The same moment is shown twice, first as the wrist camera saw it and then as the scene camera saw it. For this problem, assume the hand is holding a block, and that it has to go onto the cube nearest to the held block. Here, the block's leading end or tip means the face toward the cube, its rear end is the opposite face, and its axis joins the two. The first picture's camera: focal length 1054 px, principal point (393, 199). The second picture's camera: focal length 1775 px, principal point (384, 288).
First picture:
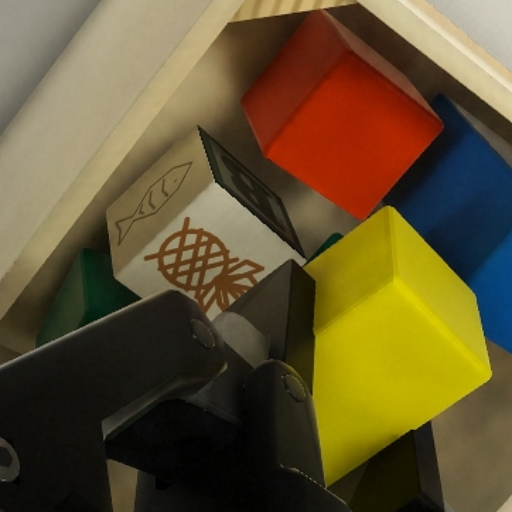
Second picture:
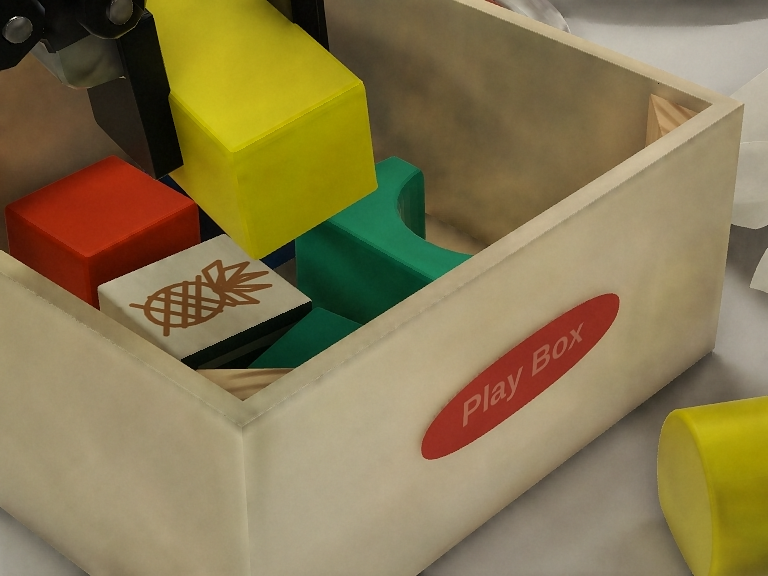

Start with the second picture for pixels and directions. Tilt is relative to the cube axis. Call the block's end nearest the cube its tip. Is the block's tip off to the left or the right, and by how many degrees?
The right, 4°

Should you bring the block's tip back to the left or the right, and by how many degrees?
The left, 4°

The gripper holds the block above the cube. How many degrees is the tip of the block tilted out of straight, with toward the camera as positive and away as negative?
-14°

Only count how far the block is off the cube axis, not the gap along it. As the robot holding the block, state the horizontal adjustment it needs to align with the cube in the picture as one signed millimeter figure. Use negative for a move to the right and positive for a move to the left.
+6.9 mm

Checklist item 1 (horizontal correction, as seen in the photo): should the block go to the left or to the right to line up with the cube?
Left

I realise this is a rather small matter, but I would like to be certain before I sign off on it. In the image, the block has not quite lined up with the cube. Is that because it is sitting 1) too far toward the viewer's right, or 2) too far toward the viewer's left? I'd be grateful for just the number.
1

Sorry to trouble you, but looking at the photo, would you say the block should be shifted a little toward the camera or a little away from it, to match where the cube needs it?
toward

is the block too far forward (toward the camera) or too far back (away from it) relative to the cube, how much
too far back, 16.8 mm

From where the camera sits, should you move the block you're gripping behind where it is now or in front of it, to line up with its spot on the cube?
In front
